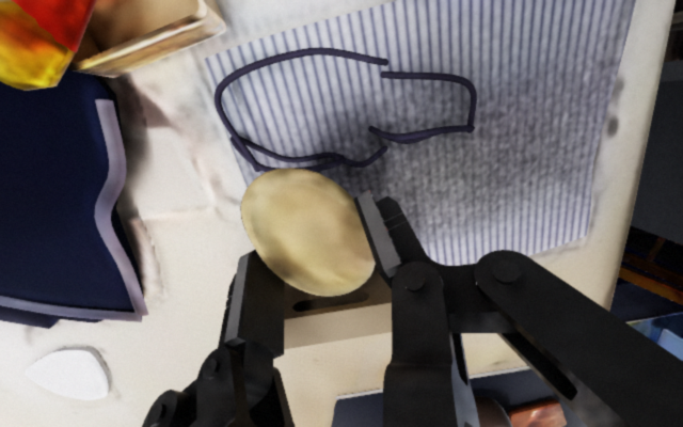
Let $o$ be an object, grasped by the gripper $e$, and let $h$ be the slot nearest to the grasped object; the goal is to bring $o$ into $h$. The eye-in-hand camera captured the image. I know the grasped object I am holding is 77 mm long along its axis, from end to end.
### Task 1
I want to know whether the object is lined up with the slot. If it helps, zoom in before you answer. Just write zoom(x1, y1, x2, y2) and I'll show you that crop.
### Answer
zoom(210, 80, 490, 360)
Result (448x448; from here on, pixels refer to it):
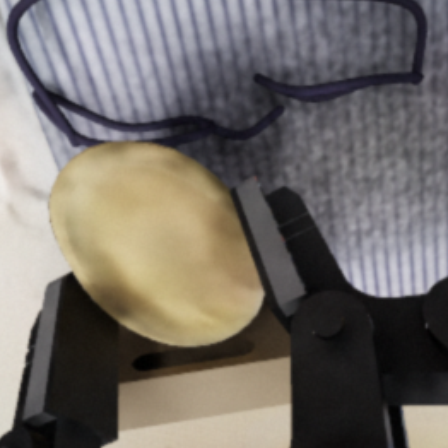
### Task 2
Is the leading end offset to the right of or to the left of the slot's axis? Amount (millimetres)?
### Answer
right, 9.8 mm
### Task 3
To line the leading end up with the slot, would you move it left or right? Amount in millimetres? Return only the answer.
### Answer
left, 9.8 mm
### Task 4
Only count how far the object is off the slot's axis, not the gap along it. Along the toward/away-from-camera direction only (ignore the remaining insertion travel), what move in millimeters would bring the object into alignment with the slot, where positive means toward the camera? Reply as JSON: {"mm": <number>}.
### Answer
{"mm": 3.3}
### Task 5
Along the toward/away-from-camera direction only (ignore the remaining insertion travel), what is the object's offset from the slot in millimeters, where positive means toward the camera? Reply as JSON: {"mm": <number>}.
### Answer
{"mm": -3.3}
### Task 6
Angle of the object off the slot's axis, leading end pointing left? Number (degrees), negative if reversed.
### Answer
-17
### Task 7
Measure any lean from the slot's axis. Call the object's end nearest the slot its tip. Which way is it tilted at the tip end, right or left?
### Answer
right
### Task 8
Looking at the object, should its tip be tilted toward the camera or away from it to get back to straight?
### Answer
toward
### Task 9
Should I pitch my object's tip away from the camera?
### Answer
No.
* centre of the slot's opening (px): x=193, y=354
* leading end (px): x=222, y=336
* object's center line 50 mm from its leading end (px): x=151, y=235
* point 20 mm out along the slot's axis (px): x=184, y=301
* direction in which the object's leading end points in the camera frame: [0.36, 0.68, 0.63]
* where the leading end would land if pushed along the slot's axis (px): x=222, y=342
